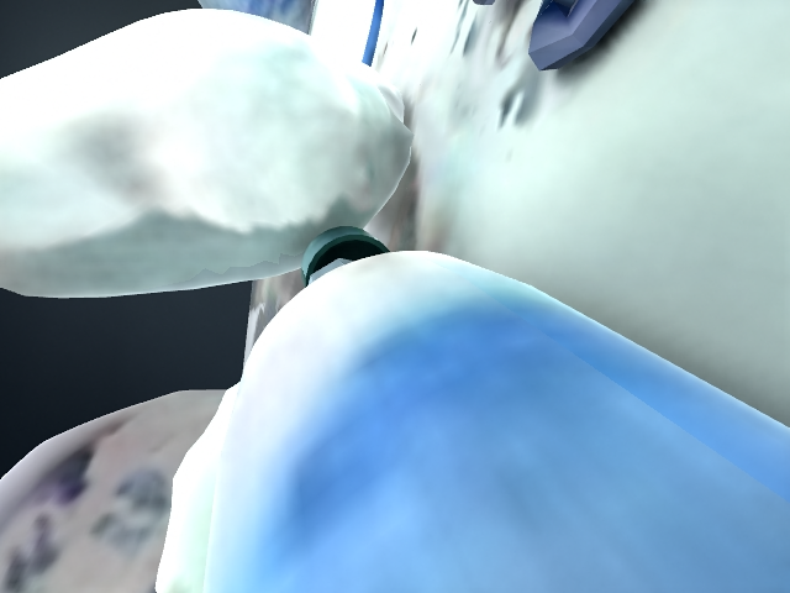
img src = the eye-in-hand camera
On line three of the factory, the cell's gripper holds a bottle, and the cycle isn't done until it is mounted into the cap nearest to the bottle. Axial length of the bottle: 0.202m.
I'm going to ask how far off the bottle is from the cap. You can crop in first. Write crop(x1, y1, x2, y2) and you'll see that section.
crop(140, 150, 540, 550)
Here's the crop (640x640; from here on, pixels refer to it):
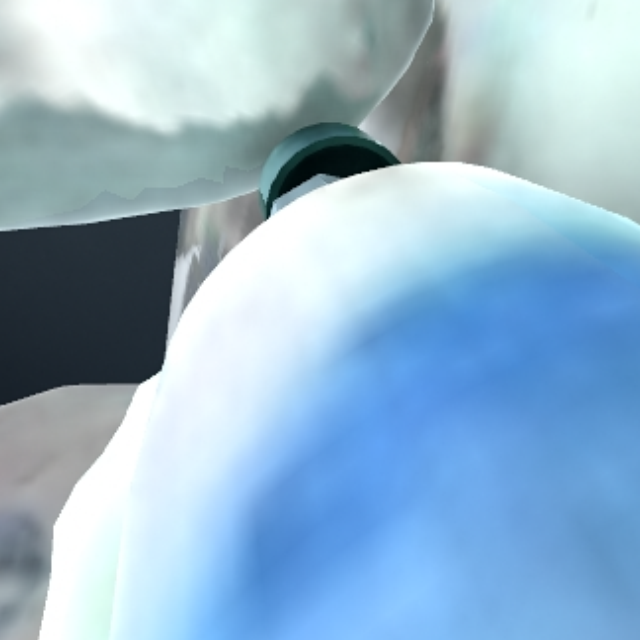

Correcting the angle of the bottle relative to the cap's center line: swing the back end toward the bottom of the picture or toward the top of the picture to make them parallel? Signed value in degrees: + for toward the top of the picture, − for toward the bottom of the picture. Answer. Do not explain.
+1

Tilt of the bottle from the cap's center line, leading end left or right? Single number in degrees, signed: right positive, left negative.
+1

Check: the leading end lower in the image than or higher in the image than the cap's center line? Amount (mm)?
lower, 4.2 mm

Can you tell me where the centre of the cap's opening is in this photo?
(342, 209)

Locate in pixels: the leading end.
(327, 234)

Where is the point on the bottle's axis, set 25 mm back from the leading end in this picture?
(357, 289)

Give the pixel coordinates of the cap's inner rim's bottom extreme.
(346, 268)

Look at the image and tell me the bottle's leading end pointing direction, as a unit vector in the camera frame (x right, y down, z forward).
[-0.35, -0.40, 0.85]

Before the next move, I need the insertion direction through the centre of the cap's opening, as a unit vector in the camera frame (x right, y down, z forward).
[-0.36, -0.39, 0.85]

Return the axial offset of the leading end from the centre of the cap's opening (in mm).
3.0 mm

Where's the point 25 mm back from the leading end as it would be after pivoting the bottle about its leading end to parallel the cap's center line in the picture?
(359, 287)
